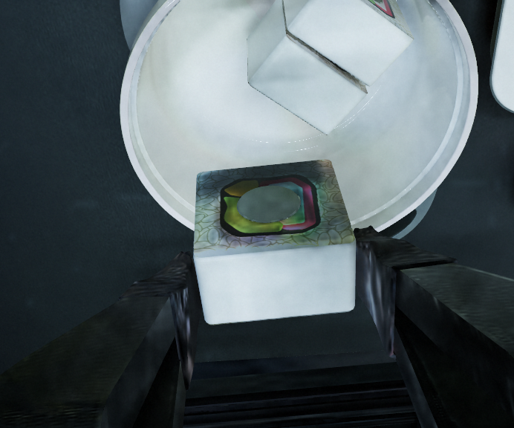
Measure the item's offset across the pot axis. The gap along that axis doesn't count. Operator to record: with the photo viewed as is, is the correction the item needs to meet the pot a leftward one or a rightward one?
Rightward

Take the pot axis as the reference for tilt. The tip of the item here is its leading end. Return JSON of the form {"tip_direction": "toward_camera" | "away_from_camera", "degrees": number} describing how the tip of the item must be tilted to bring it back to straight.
{"tip_direction": "toward_camera", "degrees": 4.5}

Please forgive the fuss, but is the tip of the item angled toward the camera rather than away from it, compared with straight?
No

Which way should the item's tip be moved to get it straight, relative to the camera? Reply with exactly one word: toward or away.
toward
